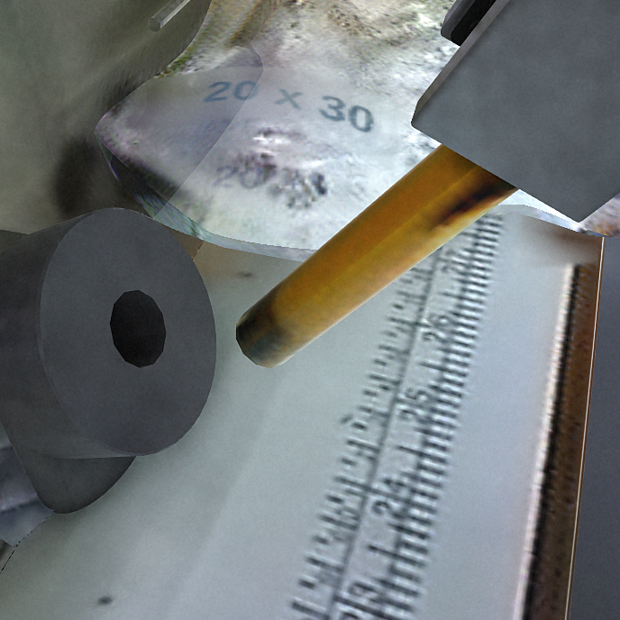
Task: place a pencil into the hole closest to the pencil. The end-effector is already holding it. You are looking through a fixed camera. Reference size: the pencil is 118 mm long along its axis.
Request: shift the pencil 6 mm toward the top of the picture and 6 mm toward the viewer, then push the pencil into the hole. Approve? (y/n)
No. Tilt the pencil's rear end 19° toward the bottom of the picture and 18° away from the viewer, pivoting on its leading end. Then make that move, and push it straight in.
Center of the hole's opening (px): (139, 328)
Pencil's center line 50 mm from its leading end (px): (449, 189)
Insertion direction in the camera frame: [-0.76, 0.17, 0.62]
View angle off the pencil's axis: 40°
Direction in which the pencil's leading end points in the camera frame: [-0.45, 0.45, 0.77]
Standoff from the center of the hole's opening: 24 mm
